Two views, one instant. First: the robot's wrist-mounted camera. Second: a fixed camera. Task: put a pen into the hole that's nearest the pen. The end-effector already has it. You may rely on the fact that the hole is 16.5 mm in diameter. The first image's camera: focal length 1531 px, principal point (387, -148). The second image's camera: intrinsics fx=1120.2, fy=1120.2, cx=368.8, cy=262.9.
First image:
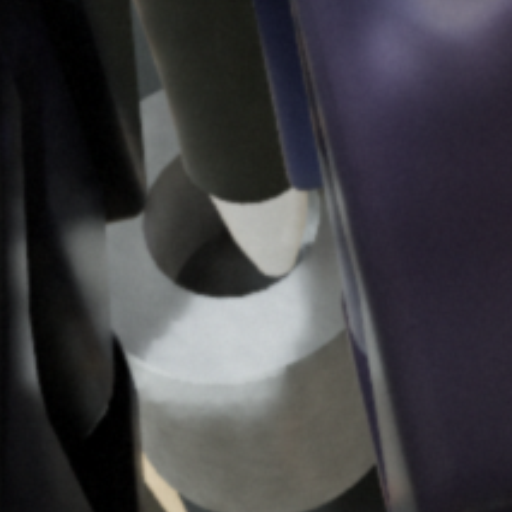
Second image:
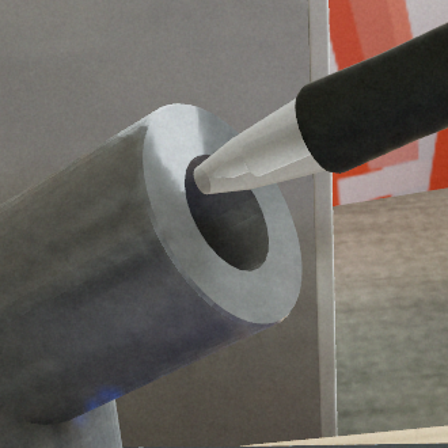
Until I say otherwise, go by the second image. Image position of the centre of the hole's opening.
(228, 212)

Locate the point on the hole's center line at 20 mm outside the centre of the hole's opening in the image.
(352, 146)

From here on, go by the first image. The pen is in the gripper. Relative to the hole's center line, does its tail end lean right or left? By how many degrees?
1 degree left

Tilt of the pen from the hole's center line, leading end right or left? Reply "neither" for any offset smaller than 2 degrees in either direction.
neither

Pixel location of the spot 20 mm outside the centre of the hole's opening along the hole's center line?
(206, 102)

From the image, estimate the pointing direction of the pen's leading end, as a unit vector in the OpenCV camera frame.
[0.07, 0.71, 0.70]

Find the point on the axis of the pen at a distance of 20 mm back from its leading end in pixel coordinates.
(247, 129)

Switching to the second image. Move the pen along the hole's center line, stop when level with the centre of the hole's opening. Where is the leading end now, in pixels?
(190, 187)

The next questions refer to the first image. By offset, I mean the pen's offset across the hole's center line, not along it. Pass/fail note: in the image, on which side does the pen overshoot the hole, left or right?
Right

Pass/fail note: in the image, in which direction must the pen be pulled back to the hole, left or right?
Left

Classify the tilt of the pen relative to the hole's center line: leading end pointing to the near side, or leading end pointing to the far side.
near side

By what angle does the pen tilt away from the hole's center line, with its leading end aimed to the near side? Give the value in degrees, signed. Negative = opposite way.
6

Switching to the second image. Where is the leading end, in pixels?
(202, 180)

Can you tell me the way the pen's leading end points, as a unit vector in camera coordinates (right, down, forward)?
[-0.87, 0.32, 0.38]

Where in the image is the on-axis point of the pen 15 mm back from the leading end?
(303, 137)

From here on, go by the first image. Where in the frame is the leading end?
(276, 258)

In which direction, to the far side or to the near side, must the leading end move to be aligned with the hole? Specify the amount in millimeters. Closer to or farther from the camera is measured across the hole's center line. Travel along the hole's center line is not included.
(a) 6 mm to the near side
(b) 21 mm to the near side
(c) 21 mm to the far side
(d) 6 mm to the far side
d

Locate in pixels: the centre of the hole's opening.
(231, 213)

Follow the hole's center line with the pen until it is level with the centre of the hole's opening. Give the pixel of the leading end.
(278, 267)

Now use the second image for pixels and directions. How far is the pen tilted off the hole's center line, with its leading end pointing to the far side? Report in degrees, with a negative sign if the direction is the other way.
-3

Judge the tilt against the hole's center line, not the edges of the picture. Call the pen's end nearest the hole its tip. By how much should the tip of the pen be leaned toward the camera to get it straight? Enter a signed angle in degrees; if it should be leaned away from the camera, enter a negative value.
-3°

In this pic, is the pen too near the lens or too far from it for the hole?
Too near

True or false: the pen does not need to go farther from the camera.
False
